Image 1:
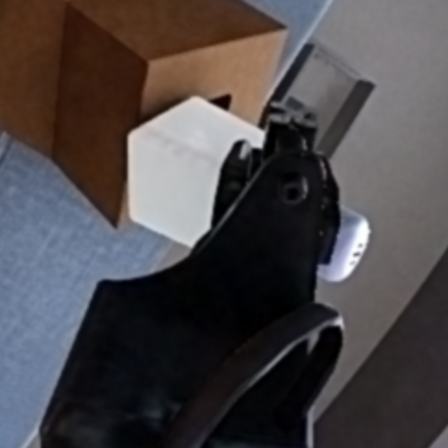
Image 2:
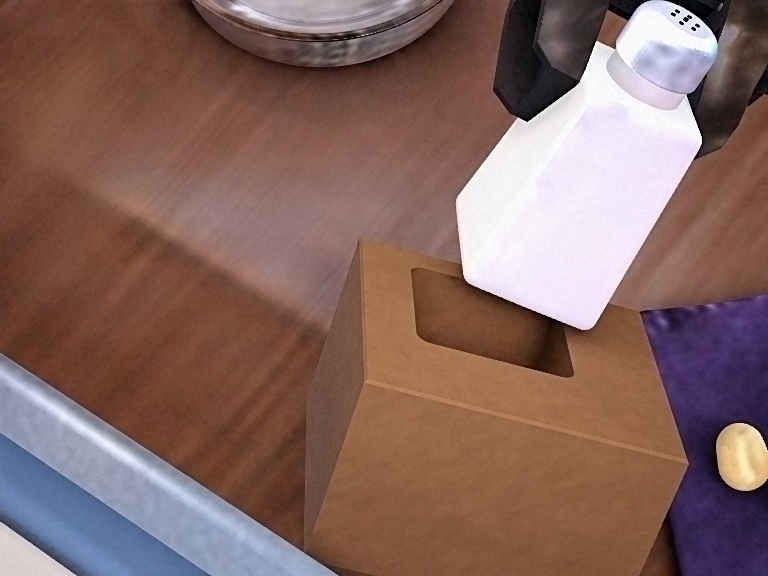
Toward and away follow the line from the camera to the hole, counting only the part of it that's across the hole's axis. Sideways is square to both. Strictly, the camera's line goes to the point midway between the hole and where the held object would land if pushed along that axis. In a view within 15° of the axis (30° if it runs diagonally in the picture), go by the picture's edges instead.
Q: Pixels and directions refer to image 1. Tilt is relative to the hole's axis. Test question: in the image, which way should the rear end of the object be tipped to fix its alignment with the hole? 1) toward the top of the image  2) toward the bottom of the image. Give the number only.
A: 2

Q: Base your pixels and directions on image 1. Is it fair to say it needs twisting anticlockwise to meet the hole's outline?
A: No

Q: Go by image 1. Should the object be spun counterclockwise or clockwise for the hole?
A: Clockwise

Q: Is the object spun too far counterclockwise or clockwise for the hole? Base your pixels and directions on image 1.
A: Counterclockwise

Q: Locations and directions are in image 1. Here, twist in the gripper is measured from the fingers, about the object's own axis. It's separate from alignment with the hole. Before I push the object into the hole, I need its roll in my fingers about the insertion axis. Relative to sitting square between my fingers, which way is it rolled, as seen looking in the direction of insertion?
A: Counterclockwise

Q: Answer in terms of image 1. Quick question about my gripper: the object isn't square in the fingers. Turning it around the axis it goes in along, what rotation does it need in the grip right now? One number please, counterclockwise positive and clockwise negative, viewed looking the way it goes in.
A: -7°

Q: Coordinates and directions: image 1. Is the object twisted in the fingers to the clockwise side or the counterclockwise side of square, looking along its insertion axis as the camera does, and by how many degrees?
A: the counterclockwise side, 7 degrees

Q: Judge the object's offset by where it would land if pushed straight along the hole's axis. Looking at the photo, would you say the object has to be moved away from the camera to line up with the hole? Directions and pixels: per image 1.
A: Yes

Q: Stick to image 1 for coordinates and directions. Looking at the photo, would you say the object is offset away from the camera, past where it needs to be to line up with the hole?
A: No
